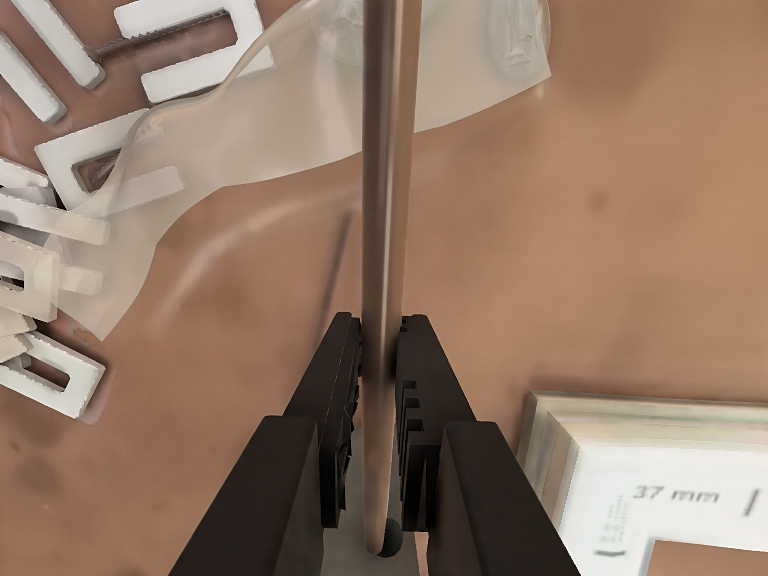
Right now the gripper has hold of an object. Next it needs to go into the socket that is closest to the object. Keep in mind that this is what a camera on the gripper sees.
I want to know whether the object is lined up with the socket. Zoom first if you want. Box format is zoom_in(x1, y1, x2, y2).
zoom_in(290, 426, 440, 576)
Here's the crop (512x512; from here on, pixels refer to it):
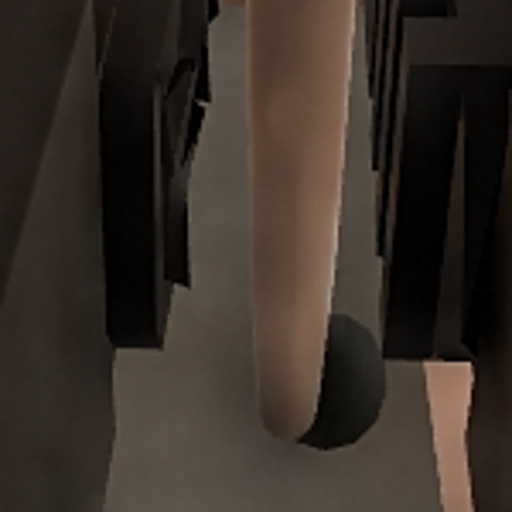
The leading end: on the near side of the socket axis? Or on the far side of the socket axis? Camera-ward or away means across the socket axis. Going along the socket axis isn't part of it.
Near side
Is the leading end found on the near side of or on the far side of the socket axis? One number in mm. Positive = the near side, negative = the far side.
5
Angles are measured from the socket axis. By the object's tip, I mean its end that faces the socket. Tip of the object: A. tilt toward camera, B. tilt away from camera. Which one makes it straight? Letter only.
A
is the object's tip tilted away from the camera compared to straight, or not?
yes
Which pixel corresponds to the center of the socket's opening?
[321, 373]
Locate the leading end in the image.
[286, 411]
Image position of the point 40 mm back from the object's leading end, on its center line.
[296, 97]
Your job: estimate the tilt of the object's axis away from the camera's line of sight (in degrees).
28°
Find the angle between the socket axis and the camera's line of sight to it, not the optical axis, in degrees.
36°
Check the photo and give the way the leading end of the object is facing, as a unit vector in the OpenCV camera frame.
[-0.03, 0.94, 0.34]
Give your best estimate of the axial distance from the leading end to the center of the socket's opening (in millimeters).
2 mm
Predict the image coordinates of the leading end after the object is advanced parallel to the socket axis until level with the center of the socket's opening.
[285, 429]
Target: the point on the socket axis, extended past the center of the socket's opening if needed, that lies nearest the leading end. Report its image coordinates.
[322, 357]
